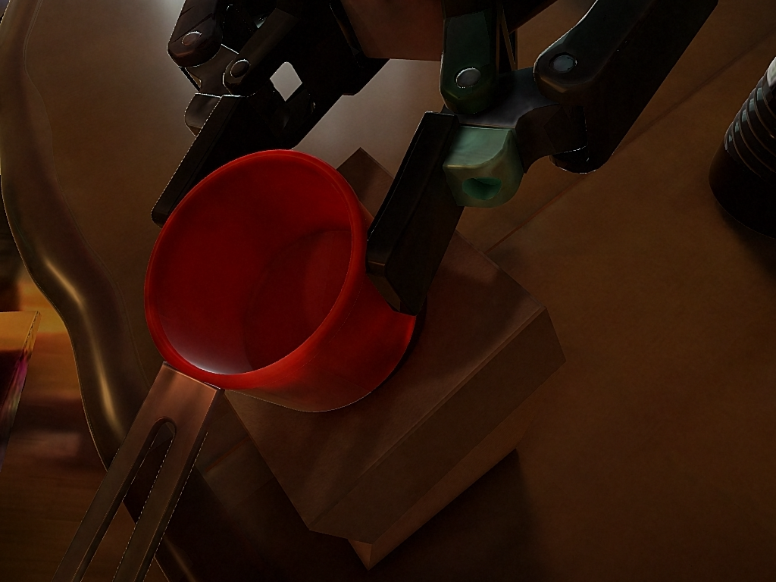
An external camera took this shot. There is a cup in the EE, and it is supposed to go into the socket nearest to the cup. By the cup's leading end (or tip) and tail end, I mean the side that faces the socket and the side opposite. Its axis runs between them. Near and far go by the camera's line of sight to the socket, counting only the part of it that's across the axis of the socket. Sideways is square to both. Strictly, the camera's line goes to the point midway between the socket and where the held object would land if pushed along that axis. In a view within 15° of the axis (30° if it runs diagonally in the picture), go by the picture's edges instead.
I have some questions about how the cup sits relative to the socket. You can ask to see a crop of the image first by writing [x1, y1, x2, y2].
[90, 160, 500, 570]
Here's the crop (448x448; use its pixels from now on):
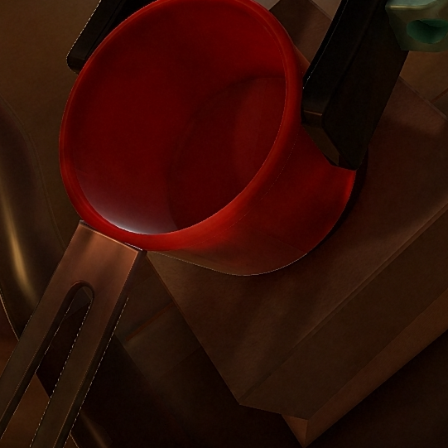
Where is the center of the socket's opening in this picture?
(266, 166)
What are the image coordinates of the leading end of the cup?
(257, 168)
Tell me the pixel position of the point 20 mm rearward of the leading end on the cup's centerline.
(212, 138)
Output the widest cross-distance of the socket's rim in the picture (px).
214
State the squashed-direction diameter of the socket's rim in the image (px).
175
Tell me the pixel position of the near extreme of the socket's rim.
(337, 230)
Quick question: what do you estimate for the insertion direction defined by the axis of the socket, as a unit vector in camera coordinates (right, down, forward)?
[0.35, 0.42, 0.84]
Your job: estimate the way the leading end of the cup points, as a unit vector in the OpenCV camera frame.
[0.37, 0.33, 0.87]
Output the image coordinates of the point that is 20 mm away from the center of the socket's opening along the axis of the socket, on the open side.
(226, 130)
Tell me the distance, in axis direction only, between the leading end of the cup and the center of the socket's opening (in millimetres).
6.2
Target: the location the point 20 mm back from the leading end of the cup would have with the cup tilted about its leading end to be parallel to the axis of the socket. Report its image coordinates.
(214, 130)
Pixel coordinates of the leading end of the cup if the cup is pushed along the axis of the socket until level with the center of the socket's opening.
(268, 178)
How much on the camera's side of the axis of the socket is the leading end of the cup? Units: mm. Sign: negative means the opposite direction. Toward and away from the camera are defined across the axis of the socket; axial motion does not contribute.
2.8
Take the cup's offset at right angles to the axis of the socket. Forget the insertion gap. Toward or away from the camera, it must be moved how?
Away from the camera
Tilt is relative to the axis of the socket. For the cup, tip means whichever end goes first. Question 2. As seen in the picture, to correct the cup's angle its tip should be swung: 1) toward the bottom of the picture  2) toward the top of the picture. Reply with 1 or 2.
1
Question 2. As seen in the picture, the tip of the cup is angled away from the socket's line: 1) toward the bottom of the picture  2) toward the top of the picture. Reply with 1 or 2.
2
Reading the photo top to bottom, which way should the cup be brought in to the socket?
Toward the top
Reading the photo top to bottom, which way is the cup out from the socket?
Toward the bottom
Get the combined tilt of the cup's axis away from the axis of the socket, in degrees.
5
